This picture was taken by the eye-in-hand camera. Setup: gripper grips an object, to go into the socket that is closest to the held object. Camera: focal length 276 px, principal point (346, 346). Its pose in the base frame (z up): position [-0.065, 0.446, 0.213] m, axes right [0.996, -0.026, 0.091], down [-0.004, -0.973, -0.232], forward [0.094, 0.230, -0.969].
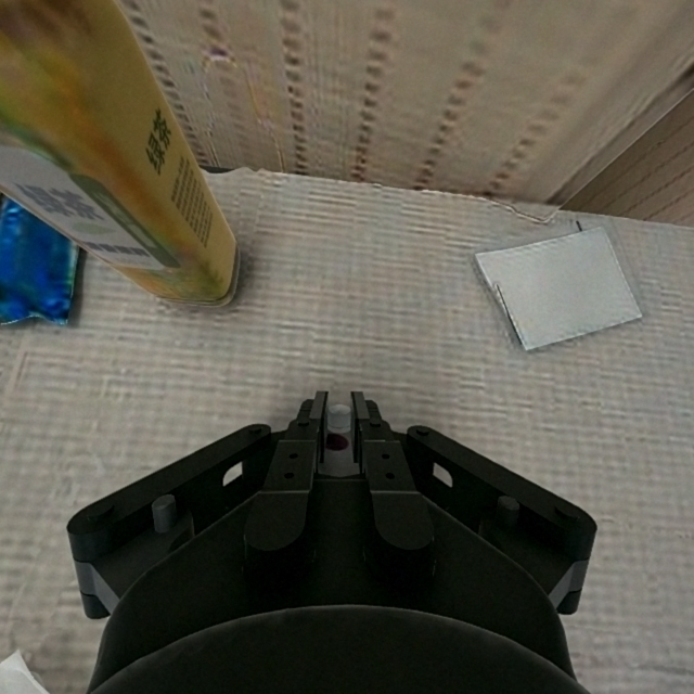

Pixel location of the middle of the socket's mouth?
(334, 441)
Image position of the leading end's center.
(339, 426)
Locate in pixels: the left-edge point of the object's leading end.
(326, 425)
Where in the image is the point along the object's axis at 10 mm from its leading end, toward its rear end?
(339, 410)
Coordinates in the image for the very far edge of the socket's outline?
(335, 434)
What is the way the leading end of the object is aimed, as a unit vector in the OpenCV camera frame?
[-0.03, 0.97, 0.25]
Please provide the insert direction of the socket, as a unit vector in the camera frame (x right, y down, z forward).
[-0.15, 0.95, 0.26]
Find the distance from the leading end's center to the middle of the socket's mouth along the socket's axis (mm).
10 mm
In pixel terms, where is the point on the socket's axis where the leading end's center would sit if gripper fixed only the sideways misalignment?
(336, 426)
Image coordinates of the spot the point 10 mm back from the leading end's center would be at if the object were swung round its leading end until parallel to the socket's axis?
(342, 410)
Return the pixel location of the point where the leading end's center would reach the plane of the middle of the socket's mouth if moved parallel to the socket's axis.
(337, 441)
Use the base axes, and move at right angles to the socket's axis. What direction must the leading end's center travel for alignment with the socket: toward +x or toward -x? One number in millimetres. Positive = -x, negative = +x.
2
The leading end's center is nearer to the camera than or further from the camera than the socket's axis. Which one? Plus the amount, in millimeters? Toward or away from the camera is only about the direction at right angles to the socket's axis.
Further, 1 mm
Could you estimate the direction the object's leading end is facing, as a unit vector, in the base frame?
[-0.01, -0.89, -0.47]
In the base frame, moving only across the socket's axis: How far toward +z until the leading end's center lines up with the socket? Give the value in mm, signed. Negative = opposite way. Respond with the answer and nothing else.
1
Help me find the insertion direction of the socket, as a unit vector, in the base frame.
[-0.13, -0.86, -0.49]
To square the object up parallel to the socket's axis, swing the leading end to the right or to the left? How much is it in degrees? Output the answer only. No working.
Left, 7.2 degrees
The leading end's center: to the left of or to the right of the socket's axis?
Right
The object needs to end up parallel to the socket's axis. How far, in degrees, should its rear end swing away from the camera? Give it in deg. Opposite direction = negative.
-0.8
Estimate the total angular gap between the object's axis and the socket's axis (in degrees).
7.3 degrees
